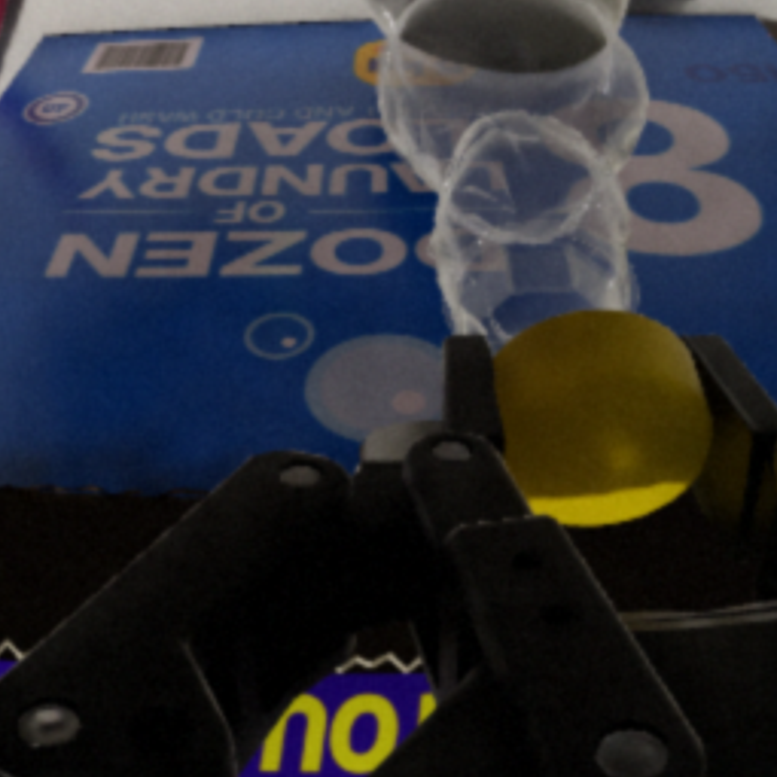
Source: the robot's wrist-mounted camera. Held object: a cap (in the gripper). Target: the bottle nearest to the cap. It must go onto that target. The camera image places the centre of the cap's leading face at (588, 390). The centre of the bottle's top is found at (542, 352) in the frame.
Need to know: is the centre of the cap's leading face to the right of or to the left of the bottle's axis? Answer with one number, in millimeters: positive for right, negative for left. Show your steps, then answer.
Leading end at (588, 390), bottle at (542, 352)
Gap along the axis ≈ 11.0 mm
Pushed straight on, it lands at (579, 346)
Its miss has a component of 38.4 px right
Scale that way ≈ 5.9 px/mm
Offset = 38.4 / 5.9 = 6.5 mm
Final answer: 6.5
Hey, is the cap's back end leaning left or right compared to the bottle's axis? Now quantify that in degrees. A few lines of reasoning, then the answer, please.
Leading end at (588, 390)
10 mm back along its center line: (597, 434)
If it were straight, that would be at (597, 434)
The difference has a component of 0.7 px right
At about 6.49 px/mm, that's 0.7 / 6.49 = 0.1 mm
Its back end leans asin(0.1 / 10) = 1° that way, so its leading end points left
Final answer: Right, 1°
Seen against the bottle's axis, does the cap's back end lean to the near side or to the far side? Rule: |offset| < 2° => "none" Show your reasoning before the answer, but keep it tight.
If it were straight, the cap would be seen about 44° from end-on
It's seen about 45° from end-on
Its back end leans 45 - 44 = 1° to the far side, so its leading end points to the near side
Final answer: none
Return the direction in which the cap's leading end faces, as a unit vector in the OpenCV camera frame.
[-0.03, -0.53, 0.85]
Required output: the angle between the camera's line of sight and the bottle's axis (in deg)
41°
